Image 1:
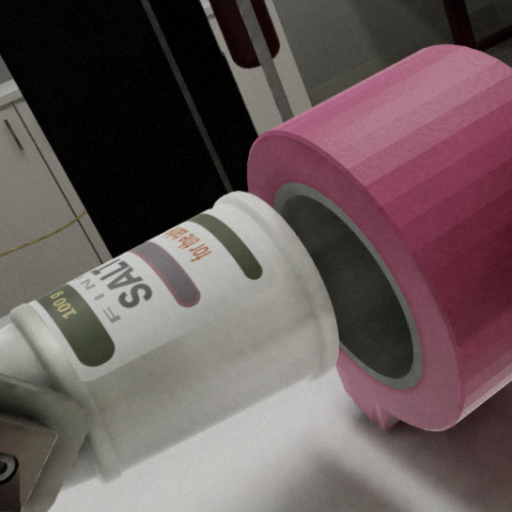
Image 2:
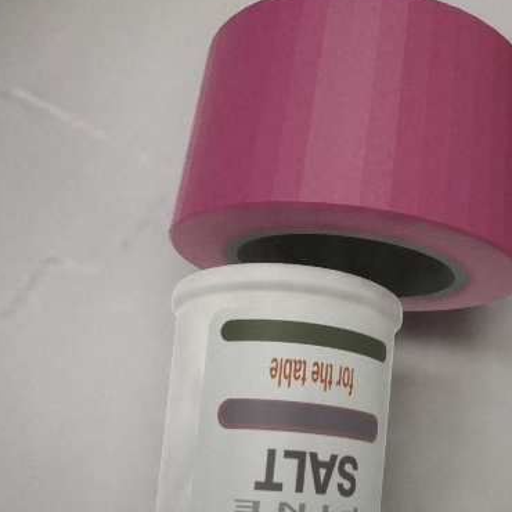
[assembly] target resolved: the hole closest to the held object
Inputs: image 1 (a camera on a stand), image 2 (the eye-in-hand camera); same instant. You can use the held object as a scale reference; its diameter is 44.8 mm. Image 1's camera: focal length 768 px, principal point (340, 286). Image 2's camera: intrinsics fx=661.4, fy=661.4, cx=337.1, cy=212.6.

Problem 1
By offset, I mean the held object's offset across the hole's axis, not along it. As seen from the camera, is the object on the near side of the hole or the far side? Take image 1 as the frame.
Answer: far
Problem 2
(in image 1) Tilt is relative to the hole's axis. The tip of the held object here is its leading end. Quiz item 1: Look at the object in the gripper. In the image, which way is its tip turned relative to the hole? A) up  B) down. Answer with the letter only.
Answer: B
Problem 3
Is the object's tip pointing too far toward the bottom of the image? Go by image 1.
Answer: Yes
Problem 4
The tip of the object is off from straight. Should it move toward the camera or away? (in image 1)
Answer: toward
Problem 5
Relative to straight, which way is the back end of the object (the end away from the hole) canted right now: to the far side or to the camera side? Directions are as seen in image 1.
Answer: Camera side
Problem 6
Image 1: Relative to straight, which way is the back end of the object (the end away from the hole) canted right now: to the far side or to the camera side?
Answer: Camera side
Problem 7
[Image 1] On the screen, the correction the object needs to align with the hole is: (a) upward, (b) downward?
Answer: (b) downward
